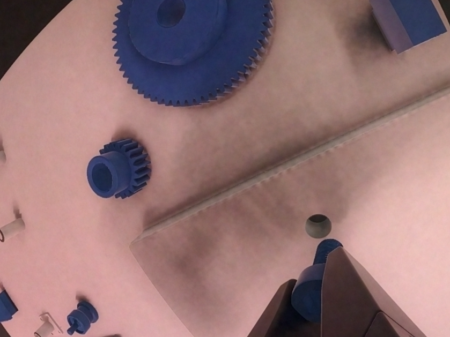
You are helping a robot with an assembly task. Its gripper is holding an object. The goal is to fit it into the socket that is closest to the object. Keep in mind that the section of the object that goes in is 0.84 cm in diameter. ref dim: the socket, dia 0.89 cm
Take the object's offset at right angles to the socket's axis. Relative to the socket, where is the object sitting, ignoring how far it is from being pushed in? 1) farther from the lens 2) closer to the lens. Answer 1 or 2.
1

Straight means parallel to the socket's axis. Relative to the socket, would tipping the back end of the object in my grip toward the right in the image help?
Yes

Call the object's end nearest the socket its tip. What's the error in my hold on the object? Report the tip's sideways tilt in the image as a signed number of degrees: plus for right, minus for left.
8°

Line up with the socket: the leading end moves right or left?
left

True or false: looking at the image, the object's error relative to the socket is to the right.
True

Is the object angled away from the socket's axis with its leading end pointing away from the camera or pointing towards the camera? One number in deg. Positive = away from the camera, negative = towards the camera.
3

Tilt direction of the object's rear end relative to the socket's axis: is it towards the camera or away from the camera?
towards
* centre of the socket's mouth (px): (318, 226)
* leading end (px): (330, 250)
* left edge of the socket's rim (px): (305, 227)
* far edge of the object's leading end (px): (331, 261)
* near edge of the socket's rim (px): (317, 214)
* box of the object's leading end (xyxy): [317, 238, 344, 261]
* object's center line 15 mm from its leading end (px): (325, 274)
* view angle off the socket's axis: 24°
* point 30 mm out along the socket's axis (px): (321, 274)
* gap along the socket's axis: 12 mm
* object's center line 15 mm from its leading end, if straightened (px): (333, 276)
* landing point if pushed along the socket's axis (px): (328, 233)
